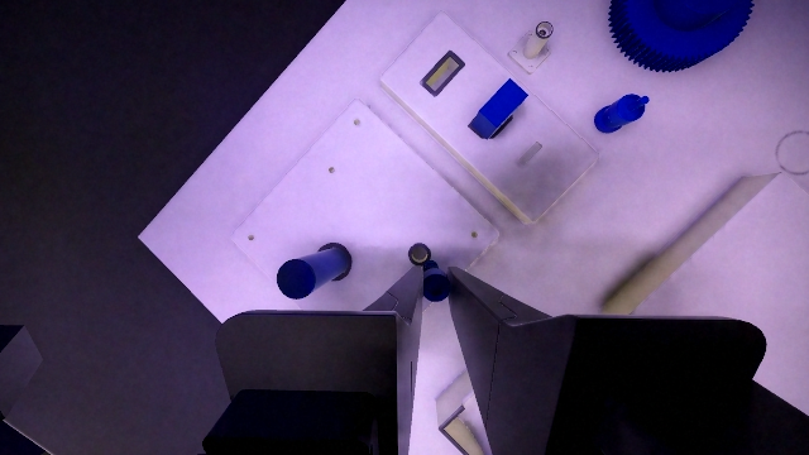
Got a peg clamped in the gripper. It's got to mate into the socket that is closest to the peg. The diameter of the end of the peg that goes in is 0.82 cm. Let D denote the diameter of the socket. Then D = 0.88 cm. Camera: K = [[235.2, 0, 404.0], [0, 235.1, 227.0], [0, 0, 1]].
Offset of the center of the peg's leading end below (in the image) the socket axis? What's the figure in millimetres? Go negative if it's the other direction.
6.6
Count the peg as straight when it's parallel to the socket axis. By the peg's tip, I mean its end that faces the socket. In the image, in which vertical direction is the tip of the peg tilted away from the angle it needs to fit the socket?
Up
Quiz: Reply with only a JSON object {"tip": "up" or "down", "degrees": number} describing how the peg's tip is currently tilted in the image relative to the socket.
{"tip": "up", "degrees": 8}
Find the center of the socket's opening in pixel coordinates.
(419, 254)
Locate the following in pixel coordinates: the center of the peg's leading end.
(430, 267)
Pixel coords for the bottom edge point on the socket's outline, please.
(419, 262)
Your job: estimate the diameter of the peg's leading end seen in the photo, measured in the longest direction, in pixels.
15 px
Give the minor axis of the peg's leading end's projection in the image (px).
14 px
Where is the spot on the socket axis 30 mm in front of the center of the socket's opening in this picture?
(419, 263)
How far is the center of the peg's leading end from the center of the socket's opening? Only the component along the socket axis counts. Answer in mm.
Unclear when looking along the axis: roughly 0 to 4 mm. A look from the side would help.
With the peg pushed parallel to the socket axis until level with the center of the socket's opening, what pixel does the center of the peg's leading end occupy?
(430, 266)
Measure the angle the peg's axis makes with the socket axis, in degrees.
8 deg
